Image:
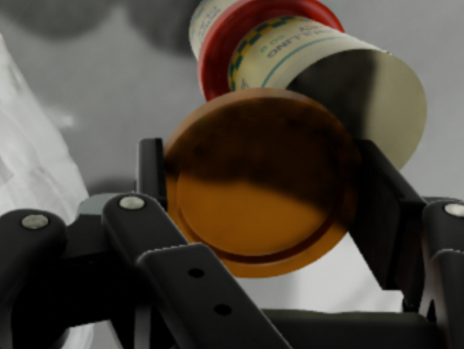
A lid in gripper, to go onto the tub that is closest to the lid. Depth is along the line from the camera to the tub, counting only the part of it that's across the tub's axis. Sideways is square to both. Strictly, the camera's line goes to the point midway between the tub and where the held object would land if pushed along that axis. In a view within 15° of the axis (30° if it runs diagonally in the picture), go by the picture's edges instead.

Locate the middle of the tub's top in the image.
(347, 128)

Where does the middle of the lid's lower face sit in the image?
(255, 181)

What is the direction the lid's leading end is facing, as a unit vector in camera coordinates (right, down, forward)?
[0.04, -0.41, 0.91]

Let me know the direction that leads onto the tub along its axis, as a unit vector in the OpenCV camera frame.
[-0.09, -0.41, 0.91]

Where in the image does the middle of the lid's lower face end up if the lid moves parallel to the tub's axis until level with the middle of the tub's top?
(247, 170)

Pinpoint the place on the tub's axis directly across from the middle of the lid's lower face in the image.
(358, 138)

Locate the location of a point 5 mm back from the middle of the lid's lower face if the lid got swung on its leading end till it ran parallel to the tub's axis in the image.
(261, 190)

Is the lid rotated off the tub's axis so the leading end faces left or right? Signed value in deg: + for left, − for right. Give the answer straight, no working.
-5.4

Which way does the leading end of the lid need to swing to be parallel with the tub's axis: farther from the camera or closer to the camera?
Closer

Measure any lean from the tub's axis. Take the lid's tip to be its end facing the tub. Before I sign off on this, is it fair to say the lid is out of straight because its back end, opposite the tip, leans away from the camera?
No

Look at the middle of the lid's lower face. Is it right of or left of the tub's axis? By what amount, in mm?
Left, 26.4 mm

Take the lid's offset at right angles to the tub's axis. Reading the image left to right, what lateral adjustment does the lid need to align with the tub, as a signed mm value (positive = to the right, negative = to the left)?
+26.4 mm
